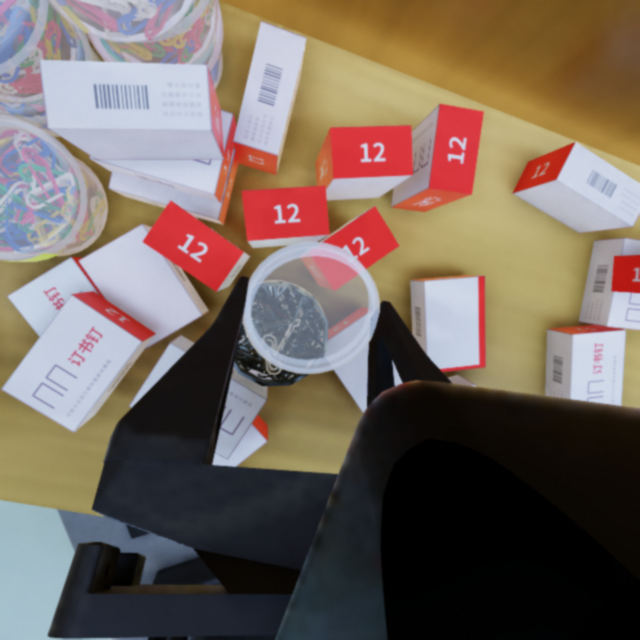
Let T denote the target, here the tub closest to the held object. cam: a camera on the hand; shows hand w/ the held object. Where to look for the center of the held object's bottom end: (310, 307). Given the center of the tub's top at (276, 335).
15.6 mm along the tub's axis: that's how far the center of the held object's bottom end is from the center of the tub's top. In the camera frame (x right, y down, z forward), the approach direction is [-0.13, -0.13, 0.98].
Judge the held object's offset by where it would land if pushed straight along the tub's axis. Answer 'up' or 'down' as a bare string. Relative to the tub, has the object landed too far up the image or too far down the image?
up

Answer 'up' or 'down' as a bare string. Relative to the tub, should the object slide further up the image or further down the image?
down

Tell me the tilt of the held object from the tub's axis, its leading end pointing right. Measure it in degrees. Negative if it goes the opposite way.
-0.2

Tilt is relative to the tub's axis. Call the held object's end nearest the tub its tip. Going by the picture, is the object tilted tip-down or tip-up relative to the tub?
tip-up

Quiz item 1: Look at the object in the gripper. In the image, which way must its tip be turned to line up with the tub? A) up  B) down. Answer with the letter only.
B

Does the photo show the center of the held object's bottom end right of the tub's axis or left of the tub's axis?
Right

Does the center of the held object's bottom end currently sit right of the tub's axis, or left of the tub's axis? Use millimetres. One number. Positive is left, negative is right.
-14

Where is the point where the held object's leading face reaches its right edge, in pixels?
(375, 306)

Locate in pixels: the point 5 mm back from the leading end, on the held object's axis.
(312, 312)

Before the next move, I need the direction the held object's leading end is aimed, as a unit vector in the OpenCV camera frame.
[-0.13, -0.40, 0.91]

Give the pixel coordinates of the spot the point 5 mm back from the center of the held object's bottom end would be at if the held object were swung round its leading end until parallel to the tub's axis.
(312, 308)

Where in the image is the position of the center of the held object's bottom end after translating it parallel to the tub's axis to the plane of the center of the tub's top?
(307, 304)

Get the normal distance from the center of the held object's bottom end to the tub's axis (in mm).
20 mm
